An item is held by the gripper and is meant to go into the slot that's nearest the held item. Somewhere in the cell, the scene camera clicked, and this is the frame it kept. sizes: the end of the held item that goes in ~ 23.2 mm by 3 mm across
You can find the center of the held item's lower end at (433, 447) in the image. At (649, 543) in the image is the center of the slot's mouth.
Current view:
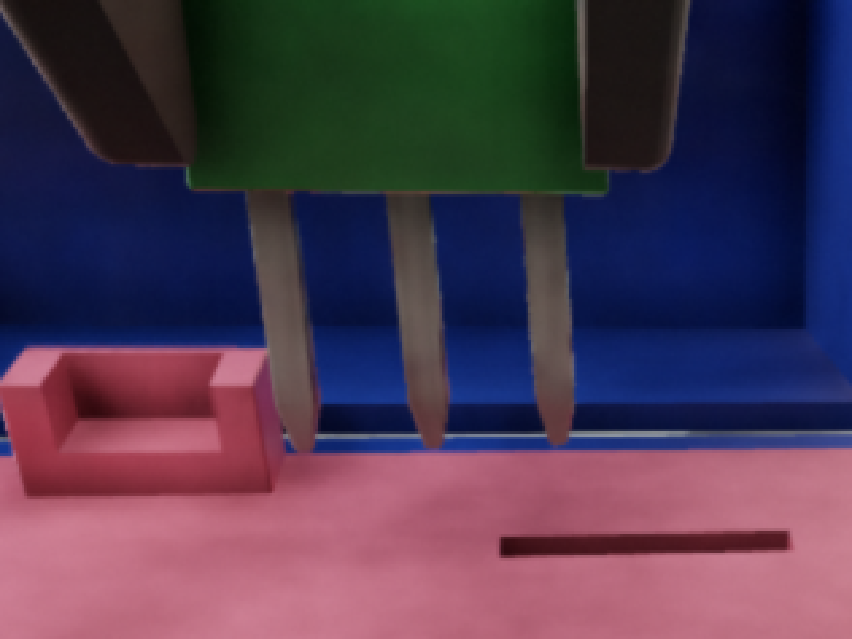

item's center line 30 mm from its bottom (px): (393, 46)
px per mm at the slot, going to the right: 11.8
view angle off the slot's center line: 64 degrees
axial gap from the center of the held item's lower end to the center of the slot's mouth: 8.0 mm
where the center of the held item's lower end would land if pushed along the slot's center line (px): (443, 536)
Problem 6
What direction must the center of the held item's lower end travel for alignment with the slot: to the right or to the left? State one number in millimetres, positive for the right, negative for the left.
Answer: 17.1
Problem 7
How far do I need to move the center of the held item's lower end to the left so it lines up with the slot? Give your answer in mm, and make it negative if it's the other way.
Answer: -17.1
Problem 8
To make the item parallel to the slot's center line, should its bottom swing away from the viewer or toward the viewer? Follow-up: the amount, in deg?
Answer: away, 10 degrees
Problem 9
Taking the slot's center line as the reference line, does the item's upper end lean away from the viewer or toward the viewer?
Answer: away
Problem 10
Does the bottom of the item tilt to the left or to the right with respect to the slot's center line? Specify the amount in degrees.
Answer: 0 degrees
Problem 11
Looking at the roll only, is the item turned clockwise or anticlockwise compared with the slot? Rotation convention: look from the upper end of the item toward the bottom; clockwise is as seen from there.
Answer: anticlockwise
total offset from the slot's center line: 17.3 mm
